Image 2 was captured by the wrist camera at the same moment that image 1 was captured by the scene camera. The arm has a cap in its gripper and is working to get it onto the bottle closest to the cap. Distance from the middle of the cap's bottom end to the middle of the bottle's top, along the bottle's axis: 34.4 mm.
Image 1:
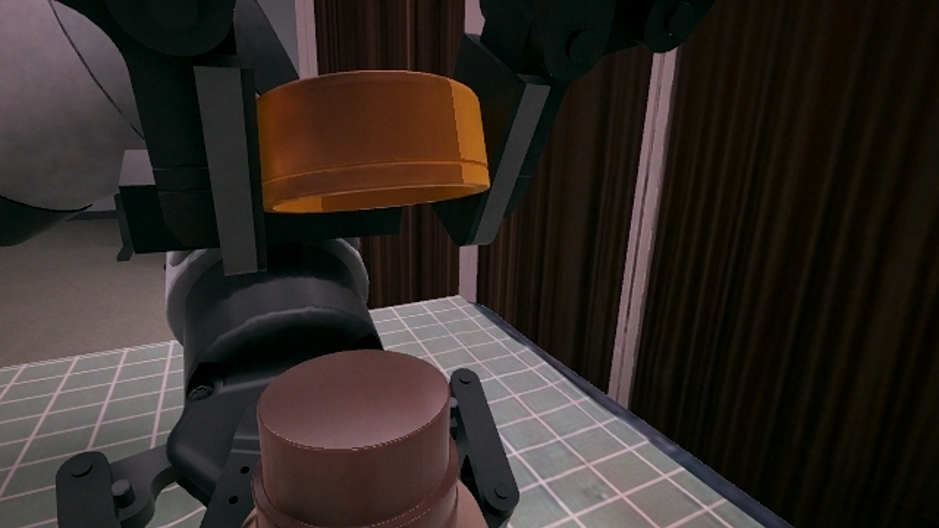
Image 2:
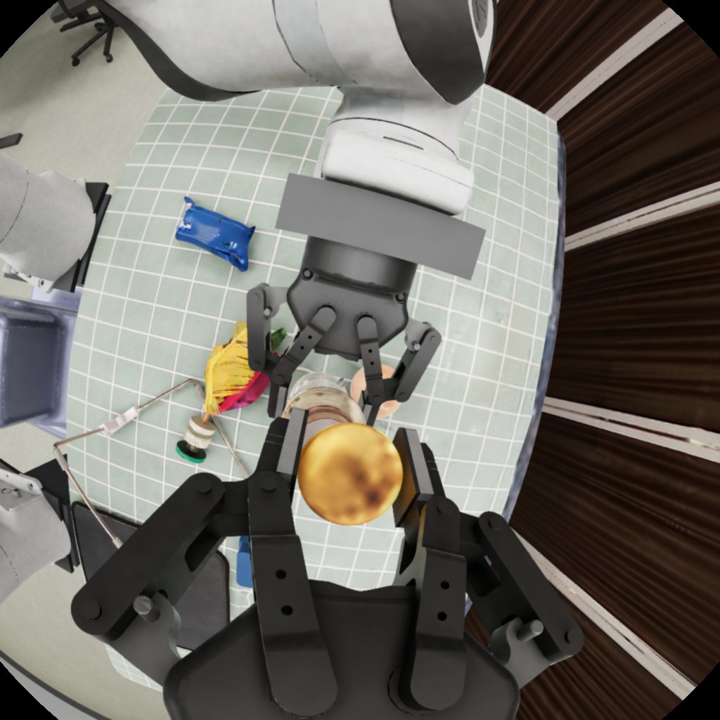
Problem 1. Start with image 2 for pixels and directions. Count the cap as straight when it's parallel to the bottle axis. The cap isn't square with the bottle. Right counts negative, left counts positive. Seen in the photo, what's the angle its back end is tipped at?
-5°

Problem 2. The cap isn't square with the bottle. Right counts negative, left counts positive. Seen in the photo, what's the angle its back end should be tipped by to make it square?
5°

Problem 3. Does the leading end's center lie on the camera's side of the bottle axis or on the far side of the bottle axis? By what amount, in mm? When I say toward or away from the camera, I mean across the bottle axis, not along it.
Camera's side, 1.2 mm

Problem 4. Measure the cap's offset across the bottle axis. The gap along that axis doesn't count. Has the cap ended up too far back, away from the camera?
No

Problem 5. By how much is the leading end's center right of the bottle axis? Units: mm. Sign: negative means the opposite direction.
7.1

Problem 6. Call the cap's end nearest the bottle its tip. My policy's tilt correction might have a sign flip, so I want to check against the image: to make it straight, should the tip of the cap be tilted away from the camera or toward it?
The tip should be tilted toward the camera.
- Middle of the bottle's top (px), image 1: (357, 389)
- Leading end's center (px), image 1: (378, 200)
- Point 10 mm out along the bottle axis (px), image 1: (355, 340)
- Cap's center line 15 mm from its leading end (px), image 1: (368, 115)
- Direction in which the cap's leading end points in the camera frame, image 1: [0.11, 0.99, 0.07]
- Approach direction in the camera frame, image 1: [-0.03, 0.96, 0.29]
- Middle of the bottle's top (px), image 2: (326, 450)
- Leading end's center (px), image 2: (345, 470)
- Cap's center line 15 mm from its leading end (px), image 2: (351, 475)
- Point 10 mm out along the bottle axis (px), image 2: (326, 457)
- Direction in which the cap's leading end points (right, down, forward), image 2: [-0.17, 0.22, 0.96]
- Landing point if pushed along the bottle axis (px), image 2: (339, 446)
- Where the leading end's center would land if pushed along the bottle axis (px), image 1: (383, 373)
